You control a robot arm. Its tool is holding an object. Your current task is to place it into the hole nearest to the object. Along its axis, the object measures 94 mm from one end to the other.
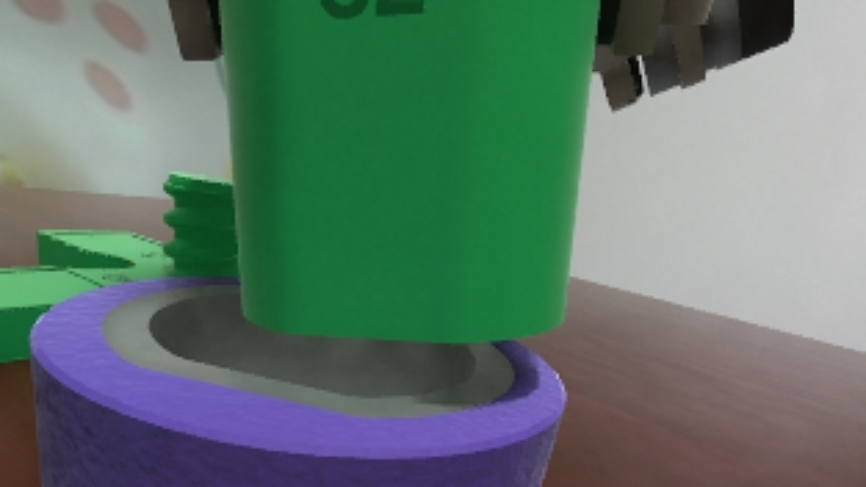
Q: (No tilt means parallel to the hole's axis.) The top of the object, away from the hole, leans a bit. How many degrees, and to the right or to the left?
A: 8° to the left
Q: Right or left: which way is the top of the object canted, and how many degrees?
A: Left, 8 degrees
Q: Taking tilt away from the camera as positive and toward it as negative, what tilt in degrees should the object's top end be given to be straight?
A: -3°
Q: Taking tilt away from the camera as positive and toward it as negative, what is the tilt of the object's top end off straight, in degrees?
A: +3°
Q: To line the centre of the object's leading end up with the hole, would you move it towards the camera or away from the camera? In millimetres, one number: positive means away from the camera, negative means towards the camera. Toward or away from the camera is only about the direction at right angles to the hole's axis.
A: 1.1
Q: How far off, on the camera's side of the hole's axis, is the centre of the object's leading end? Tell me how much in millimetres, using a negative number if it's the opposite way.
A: 1.1
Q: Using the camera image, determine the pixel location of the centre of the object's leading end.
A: [403, 307]
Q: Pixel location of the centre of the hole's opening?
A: [321, 334]
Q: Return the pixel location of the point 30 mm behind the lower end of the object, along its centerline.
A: [408, 53]
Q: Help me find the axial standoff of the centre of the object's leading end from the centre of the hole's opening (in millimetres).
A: 5.7 mm
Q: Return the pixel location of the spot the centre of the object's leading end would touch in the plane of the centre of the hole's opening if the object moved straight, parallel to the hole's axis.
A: [396, 347]
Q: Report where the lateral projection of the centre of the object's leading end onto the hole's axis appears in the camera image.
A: [325, 293]
